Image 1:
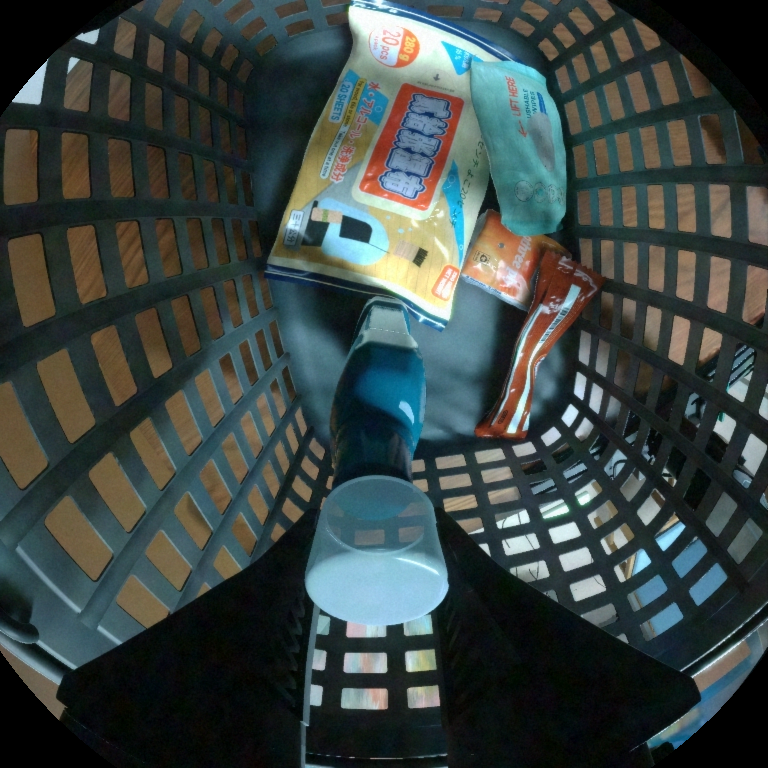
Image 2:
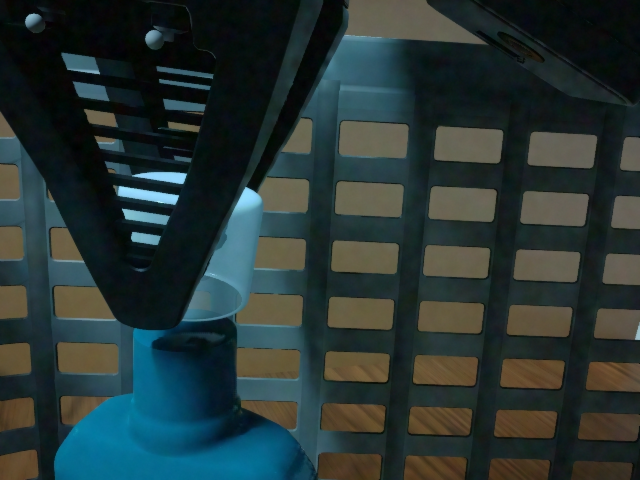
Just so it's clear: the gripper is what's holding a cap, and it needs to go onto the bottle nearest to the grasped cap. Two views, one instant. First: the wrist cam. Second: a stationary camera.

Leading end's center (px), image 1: (377,519)
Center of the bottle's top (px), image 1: (372,496)
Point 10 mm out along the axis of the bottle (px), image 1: (371,520)
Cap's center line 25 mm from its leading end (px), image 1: (376,588)
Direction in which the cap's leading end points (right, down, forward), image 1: [0.00, -0.32, 0.95]
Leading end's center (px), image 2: (182,293)
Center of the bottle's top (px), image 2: (185,325)
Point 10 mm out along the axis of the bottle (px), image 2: (185,288)
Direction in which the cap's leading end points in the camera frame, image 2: [-0.17, 0.94, 0.28]
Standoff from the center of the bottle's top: 1.0 cm
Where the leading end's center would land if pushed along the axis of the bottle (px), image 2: (182,328)
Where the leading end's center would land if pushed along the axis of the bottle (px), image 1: (378,497)

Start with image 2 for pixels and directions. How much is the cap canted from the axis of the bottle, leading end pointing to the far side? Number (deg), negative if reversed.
+2

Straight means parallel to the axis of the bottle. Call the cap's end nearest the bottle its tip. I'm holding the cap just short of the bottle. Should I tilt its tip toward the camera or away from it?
Toward the camera.

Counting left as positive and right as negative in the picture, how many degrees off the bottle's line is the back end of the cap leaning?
-6°

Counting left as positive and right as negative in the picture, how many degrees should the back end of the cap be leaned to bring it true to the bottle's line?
6°
